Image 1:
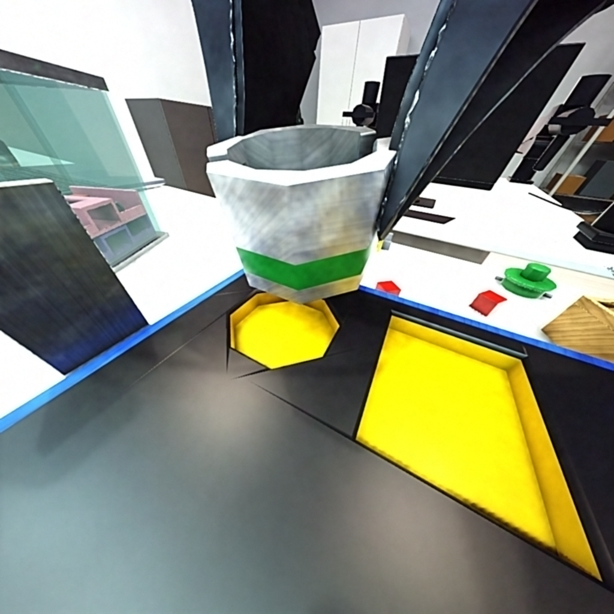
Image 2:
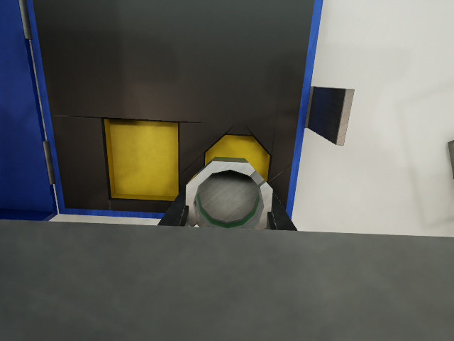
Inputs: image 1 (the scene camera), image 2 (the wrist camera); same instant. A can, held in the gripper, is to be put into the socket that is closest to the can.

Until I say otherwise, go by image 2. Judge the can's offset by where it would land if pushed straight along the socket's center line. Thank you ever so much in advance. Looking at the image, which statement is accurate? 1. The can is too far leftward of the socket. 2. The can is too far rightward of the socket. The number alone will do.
1

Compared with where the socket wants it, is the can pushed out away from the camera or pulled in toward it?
Pushed out

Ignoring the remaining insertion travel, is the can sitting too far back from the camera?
Yes.

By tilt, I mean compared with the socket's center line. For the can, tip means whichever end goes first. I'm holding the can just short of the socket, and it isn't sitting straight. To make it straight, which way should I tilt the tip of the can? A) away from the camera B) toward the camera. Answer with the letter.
B

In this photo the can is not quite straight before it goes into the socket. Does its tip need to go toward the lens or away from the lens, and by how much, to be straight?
Toward the lens, 11.7°
